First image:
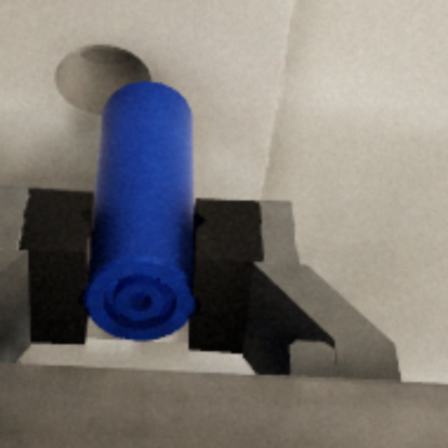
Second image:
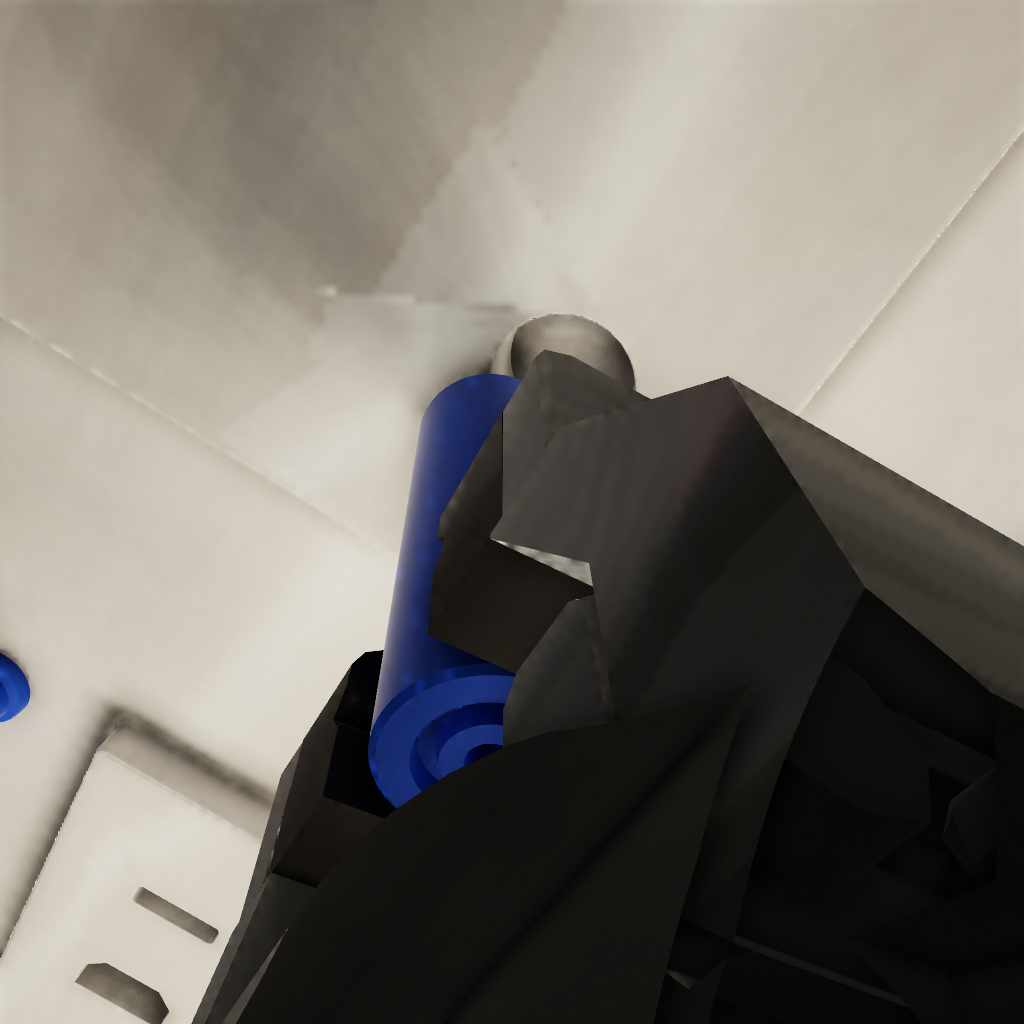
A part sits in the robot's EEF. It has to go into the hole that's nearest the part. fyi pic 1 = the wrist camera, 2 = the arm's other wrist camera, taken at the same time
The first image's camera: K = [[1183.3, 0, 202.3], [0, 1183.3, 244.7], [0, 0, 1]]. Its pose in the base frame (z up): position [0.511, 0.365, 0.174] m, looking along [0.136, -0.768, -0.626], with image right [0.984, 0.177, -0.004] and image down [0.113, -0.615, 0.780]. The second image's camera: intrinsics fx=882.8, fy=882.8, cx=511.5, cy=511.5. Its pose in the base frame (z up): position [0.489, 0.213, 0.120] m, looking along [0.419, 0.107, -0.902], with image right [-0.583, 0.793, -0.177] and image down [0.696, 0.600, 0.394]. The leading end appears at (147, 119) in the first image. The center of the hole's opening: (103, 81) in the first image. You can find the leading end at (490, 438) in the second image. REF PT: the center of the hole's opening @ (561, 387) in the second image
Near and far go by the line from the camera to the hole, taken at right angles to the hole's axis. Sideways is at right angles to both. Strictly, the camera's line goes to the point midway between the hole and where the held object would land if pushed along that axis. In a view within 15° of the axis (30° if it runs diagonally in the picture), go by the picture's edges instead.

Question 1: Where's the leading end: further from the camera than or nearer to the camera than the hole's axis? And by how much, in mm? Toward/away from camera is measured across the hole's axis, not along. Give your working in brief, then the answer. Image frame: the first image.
The first image: leading end at (147, 119), hole at (103, 81)
The second image: leading end at (490, 438), hole at (561, 387)
Let g be the gap along the axis, d the offset away from the first image's camera, and s the offset to the right in the first image
s ≈ 8.2 mm
In the first image it looks 5.8 mm out along the axis: 0.69 g + 0.72 d - 0.02 s = 5.8
In the second image it looks -4.9 mm across the axis (right is positive): -0.99 d - 0.15 s = -4.9
Solving: g = 4.8 mm, d = 3.7 mm
Final answer: 3.7 mm further
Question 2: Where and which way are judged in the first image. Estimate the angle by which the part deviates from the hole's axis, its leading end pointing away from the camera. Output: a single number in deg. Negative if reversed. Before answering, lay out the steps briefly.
If it were straight, the part would be seen about 45° from end-on
It's seen about 32° from end-on
Its rear end leans 45 - 32 = 13° nearer to the camera, so its leading end points further from the camera
Final answer: 13
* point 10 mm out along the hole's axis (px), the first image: (99, 122)
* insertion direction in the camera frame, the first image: [0.00, -0.78, 0.63]
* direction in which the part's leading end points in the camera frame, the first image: [-0.01, -0.62, 0.79]
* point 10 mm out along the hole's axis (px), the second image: (549, 413)
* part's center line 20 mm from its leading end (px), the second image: (490, 530)
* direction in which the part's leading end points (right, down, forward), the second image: [-0.02, -0.50, 0.86]
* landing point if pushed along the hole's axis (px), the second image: (498, 425)
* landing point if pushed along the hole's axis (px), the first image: (148, 100)
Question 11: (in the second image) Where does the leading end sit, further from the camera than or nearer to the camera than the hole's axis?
further
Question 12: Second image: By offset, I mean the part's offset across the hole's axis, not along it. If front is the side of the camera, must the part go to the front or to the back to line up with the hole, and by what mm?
To the front, 7.9 mm.
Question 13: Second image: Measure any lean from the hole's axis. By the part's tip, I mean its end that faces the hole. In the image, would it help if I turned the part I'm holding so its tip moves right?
Yes
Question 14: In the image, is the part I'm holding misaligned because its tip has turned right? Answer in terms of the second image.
No
